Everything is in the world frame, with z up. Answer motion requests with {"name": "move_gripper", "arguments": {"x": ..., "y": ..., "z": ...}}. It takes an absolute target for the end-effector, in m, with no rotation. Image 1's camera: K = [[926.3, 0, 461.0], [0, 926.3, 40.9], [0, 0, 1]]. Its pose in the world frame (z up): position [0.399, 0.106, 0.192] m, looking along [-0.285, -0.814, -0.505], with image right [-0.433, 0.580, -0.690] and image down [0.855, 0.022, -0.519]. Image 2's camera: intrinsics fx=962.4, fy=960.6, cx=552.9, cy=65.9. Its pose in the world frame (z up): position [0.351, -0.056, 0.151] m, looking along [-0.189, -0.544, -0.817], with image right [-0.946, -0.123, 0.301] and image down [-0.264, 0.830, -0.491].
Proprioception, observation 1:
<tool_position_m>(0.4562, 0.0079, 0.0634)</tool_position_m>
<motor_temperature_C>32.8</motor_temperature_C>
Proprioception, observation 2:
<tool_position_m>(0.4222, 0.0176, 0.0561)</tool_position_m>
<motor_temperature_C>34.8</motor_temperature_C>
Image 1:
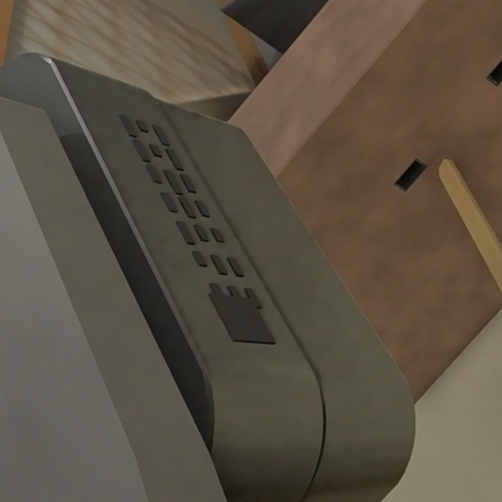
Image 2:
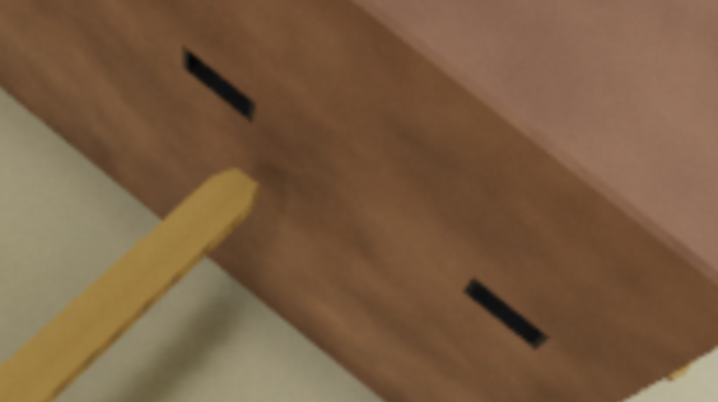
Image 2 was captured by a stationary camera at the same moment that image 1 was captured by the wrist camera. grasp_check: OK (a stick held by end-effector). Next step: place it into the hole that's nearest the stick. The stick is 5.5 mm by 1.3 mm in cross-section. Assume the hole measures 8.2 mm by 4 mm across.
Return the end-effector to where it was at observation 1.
{"name": "move_gripper", "arguments": {"x": 0.4562, "y": 0.0079, "z": 0.0634}}
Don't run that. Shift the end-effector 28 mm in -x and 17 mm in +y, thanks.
{"name": "move_gripper", "arguments": {"x": 0.3942, "y": 0.0346, "z": 0.0561}}
